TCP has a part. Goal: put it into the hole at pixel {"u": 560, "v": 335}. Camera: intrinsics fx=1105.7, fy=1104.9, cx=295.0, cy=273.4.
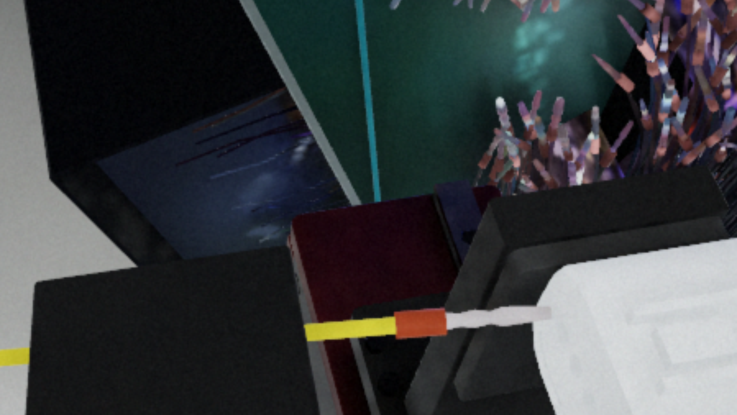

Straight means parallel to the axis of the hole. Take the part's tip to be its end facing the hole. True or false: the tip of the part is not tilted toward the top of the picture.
True
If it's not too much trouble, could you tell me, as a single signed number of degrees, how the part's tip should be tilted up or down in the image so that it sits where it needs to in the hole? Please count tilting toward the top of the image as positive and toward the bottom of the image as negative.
+5.0°
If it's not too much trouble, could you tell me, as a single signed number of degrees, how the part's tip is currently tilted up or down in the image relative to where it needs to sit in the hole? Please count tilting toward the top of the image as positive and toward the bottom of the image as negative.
-5.0°
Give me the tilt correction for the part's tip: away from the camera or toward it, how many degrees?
Away from the camera, 11.9°
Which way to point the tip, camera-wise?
Away from the camera.
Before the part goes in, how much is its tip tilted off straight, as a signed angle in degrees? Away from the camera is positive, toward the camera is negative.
-11.9°
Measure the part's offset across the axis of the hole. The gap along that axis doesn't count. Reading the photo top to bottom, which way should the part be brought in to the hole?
Toward the bottom
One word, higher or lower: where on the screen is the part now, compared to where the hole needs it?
higher
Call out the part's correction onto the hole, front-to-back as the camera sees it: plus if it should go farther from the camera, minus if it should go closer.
+1.8 mm
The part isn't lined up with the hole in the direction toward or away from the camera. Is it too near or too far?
Too near
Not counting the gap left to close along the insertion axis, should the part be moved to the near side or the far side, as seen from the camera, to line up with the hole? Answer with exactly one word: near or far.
far
